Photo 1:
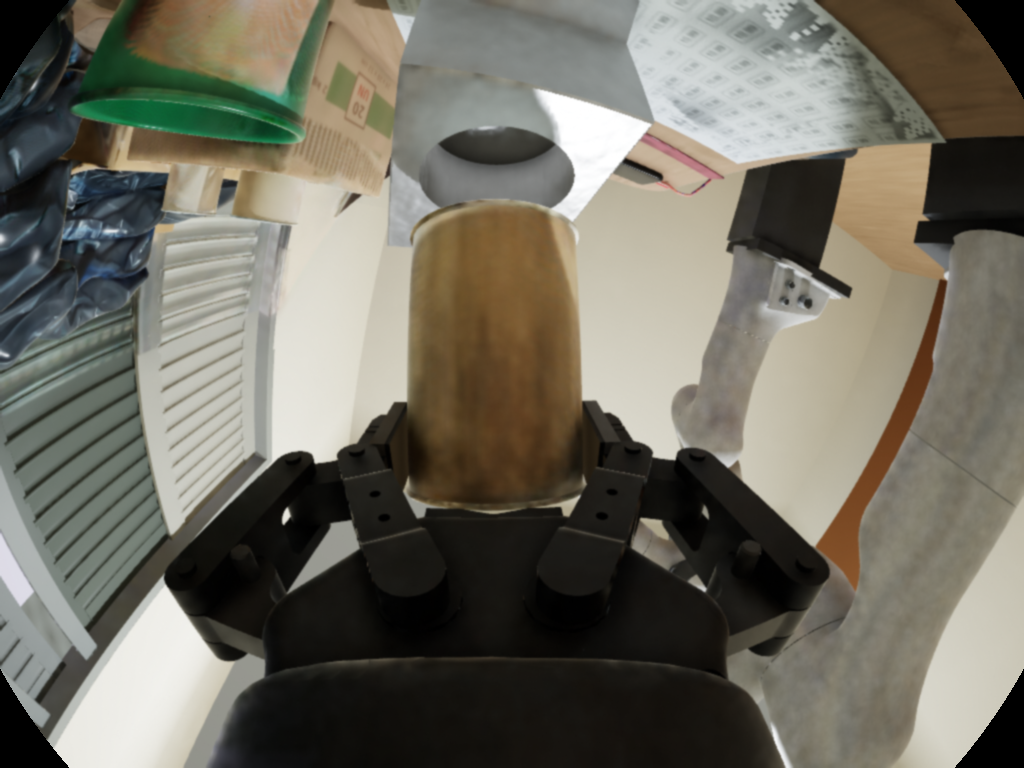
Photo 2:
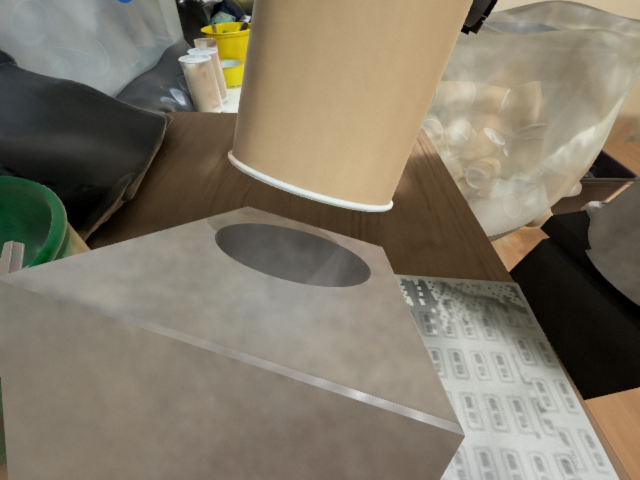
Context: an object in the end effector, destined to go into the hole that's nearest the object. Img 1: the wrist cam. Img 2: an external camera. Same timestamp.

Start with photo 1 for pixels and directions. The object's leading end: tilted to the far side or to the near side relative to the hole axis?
Near side
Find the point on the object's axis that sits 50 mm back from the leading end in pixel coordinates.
[496, 362]
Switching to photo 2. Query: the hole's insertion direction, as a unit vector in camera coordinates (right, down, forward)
[-0.27, 0.93, 0.26]
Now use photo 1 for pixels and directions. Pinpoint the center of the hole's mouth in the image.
[496, 180]
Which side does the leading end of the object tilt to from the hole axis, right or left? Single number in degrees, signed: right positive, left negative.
-1
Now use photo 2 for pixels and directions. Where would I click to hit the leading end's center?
[313, 180]
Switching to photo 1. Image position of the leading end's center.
[494, 238]
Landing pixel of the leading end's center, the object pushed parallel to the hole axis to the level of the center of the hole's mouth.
[494, 180]
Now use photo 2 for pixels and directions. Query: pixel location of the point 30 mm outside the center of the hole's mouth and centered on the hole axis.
[314, 181]
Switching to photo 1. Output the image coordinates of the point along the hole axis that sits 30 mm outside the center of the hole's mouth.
[496, 237]
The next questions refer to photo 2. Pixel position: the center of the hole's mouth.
[296, 248]
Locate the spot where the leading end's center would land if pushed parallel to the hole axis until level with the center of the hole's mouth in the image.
[294, 248]
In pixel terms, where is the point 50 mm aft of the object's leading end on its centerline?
[356, 34]
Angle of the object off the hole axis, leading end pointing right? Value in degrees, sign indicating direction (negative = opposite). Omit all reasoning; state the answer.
-2
